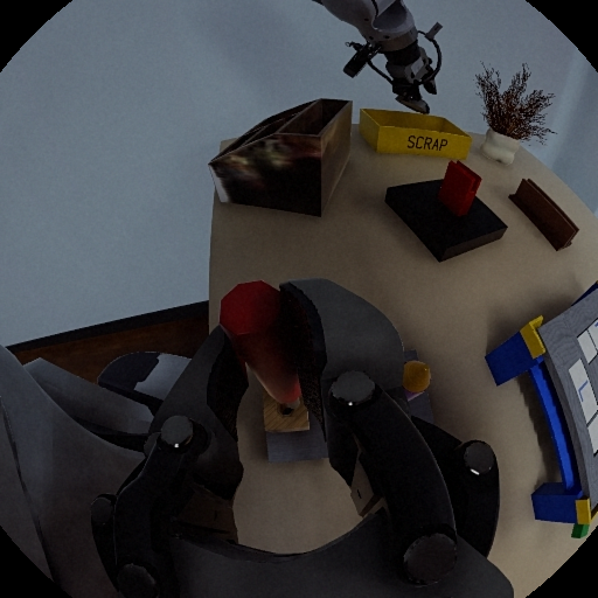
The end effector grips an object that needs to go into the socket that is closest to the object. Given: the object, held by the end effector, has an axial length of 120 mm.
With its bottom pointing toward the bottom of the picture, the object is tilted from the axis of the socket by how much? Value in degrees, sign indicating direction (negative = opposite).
3
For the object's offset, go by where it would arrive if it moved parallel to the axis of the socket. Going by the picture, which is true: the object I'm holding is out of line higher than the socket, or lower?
higher
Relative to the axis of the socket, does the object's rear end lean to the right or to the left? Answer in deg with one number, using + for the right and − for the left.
-2
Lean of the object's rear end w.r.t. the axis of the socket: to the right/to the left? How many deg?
left, 2 degrees
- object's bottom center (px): (293, 402)
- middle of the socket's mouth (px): (284, 407)
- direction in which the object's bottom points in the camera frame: [0.08, 0.58, 0.81]
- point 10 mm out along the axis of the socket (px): (283, 405)
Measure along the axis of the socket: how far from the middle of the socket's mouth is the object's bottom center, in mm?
Unclear when looking along the axis: probably 0 to 9 mm. A look from the side would help.
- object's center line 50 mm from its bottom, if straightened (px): (286, 386)
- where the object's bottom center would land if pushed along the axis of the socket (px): (293, 403)
